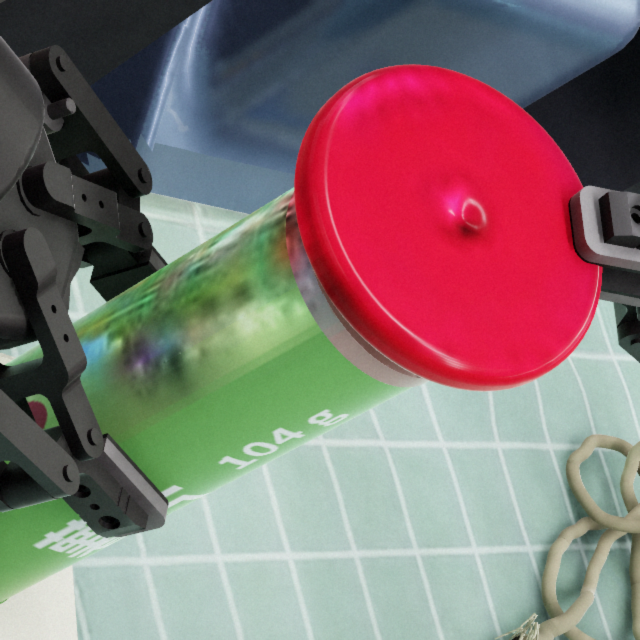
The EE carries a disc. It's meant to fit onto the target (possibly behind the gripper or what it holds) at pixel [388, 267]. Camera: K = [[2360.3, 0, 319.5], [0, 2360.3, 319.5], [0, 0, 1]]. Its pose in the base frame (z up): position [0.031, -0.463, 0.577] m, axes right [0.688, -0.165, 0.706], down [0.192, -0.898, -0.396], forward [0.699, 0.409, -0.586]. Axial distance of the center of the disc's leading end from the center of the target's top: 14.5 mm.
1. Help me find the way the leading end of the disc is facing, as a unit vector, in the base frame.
[0.28, 0.05, -0.96]
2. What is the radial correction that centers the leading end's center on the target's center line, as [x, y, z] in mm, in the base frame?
[-8.4, -6.1, 0.0]
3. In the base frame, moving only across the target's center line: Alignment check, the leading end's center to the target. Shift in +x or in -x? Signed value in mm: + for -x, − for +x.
8.4
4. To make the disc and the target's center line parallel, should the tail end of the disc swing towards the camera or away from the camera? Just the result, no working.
away
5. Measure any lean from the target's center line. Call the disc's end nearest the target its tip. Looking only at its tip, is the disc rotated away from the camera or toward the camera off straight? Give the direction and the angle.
Away from the camera, 15.5°
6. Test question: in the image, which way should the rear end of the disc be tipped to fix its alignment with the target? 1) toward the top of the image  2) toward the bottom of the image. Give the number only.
2
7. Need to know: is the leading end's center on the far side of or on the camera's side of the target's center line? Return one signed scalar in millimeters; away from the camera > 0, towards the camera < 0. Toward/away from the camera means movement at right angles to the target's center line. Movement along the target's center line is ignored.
10.3
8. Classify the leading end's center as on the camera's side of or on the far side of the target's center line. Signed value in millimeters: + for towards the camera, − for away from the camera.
-10.3
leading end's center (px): [441, 233]
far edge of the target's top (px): [444, 235]
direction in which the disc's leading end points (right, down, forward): [-0.49, 0.39, 0.78]
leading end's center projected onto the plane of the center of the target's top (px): [404, 254]
